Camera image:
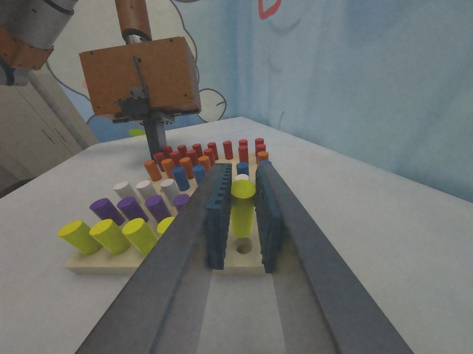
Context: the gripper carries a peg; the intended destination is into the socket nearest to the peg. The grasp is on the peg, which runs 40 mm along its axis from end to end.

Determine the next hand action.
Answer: Swing the peg's tail end 4.9° left and 5.7° to the far side, pivoting on its lower end. Then slide it straight in.
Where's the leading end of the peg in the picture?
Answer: [241, 228]
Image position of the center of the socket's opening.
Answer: [243, 244]
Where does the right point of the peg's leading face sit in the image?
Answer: [251, 227]
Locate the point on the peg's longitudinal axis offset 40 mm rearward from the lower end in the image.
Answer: [242, 188]
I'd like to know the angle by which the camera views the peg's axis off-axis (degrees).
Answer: 29.7°
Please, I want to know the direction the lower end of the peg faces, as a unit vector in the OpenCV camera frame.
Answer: [0.01, 0.77, 0.64]
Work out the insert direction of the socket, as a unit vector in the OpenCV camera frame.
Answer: [0.10, 0.82, 0.56]
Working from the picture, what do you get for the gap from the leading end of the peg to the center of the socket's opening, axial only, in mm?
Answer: 21.4 mm
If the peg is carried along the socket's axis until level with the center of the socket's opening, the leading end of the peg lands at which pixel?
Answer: [243, 244]
